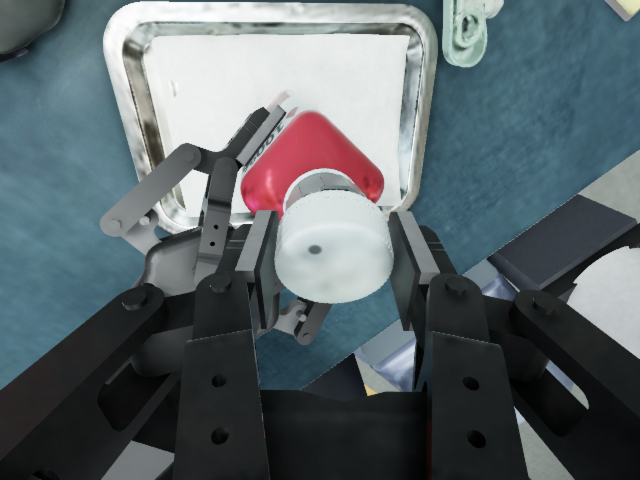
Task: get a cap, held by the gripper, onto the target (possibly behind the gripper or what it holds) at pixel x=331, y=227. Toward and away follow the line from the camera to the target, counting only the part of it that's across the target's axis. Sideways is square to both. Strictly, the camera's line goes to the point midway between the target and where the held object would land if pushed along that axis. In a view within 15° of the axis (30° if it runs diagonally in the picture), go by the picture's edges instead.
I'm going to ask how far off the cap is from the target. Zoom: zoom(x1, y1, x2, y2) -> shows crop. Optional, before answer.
zoom(250, 140, 430, 320)
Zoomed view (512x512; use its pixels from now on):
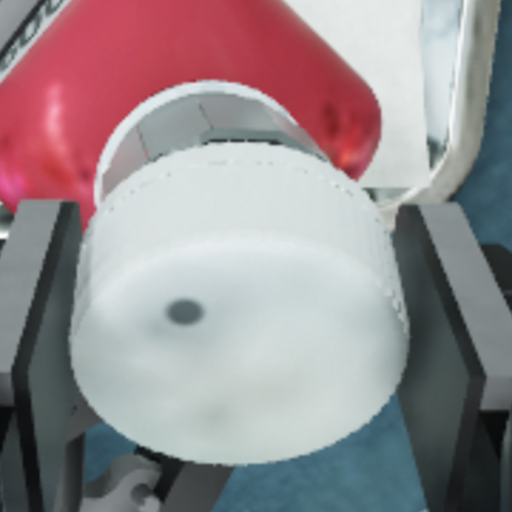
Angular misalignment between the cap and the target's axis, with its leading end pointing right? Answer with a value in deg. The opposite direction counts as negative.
13
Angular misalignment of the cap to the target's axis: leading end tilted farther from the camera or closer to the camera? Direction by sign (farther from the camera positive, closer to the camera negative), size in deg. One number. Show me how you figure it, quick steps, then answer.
Leading end at [235, 267]
10 mm back along its center line: [237, 321]
If it were straight, that would be at [250, 305]
The difference has a component of 12.4 px farther from the camera
At about 6.82 px/mm, that's 12.4 / 6.82 = 1.8 mm
Its tail end leans asin(1.8 / 10) = 10° that way, so its leading end points closer to the camera
Answer: -10
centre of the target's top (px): [232, 248]
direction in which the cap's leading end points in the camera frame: [0.00, -0.68, 0.73]
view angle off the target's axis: 29 degrees
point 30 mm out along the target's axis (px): [282, 367]
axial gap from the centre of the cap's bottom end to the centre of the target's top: 6.0 mm
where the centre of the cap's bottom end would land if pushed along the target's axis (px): [226, 248]
